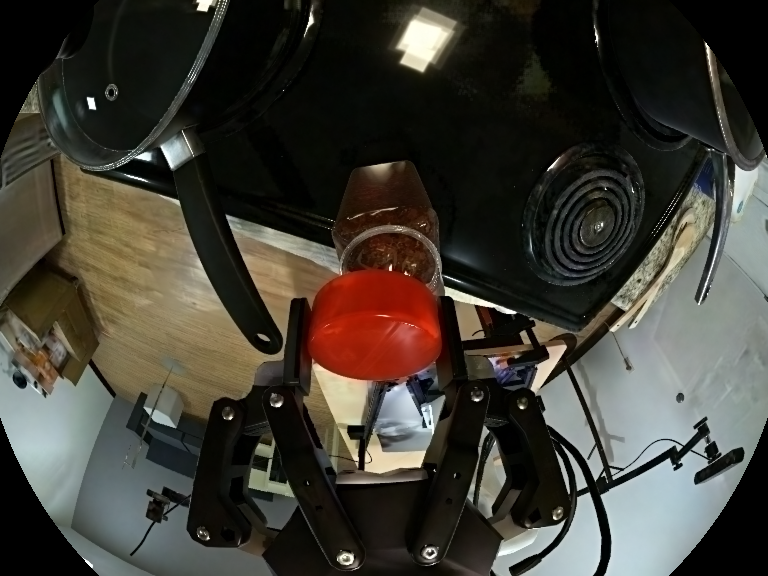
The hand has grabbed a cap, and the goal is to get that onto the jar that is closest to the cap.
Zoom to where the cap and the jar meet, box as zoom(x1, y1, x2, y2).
zoom(260, 160, 510, 410)
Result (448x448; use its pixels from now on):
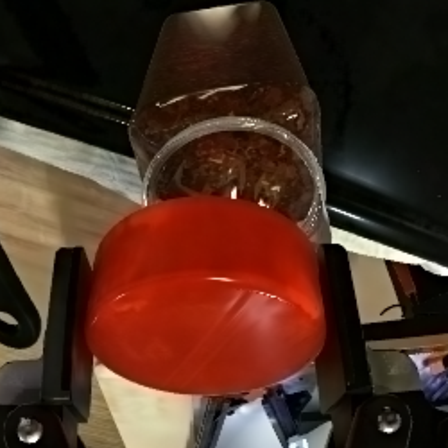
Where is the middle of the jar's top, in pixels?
(236, 250)
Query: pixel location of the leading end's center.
(205, 274)
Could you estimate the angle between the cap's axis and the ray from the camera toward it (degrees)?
53 deg
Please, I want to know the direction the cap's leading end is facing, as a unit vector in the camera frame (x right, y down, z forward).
[-0.02, -0.74, 0.67]
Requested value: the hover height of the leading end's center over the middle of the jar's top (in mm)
7.1 mm
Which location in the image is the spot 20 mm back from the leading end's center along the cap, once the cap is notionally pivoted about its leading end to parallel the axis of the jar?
(204, 337)
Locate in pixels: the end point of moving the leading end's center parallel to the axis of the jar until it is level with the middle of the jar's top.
(205, 255)
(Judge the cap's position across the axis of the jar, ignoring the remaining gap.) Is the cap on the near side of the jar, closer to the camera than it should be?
No
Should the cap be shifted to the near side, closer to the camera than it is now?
Yes
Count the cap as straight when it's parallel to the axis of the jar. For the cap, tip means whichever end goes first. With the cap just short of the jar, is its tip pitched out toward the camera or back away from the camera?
Out toward the camera
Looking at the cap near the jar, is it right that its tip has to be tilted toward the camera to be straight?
No
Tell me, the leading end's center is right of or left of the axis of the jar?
Left
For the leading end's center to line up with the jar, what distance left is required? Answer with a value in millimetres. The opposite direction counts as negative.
-8.0
